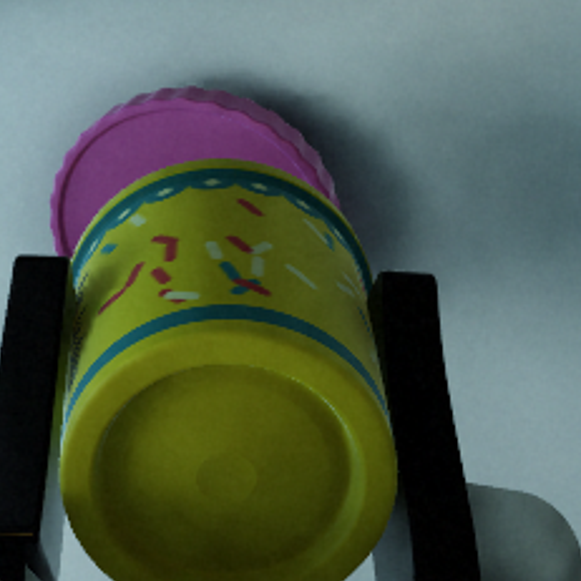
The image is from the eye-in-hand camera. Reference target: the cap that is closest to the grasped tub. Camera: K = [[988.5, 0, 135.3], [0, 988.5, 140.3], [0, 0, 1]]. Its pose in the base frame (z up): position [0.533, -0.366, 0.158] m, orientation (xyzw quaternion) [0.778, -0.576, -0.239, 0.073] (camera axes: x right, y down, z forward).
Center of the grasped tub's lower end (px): (217, 299)
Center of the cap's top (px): (189, 233)
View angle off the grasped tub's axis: 25 degrees
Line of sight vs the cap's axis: 32 degrees
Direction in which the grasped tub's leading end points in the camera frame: [0.05, -0.28, 0.96]
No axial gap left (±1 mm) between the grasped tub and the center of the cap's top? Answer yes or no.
No
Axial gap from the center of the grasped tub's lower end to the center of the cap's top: 22.4 mm
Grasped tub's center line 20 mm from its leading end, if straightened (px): (185, 376)
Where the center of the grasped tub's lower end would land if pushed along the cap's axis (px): (244, 232)
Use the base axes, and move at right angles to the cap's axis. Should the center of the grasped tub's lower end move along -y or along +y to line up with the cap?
+y
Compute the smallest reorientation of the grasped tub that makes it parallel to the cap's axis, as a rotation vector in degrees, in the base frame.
[-11, -11, 0]
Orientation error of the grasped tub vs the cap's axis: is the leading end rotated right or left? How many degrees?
10 degrees left
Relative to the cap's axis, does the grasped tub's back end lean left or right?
Right
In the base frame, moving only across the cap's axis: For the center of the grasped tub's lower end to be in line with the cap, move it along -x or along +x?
-x
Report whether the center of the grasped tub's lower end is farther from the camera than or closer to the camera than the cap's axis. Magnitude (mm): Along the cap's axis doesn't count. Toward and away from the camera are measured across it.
5.1 mm closer
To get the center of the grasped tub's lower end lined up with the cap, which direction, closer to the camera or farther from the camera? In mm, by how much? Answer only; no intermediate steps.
5.1 mm farther
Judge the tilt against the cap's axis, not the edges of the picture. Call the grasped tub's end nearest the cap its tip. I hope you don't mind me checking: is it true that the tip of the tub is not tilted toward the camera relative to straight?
Yes
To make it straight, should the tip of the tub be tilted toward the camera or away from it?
The tip should be tilted 12° toward the camera.
